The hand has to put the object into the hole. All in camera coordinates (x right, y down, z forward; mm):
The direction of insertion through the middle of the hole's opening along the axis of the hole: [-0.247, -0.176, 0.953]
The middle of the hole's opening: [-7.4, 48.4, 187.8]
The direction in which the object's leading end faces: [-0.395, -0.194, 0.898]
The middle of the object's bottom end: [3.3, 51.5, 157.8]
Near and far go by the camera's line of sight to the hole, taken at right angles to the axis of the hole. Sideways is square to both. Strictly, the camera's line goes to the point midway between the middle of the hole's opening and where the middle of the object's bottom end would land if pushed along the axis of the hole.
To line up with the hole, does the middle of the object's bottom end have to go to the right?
No

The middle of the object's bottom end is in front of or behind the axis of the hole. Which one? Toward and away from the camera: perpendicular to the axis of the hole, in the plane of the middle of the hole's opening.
In front

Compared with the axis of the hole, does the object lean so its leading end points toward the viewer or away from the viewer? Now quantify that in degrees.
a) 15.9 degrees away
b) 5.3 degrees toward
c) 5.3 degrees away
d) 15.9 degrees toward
b

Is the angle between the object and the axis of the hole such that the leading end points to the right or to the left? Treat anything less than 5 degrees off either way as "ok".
Left
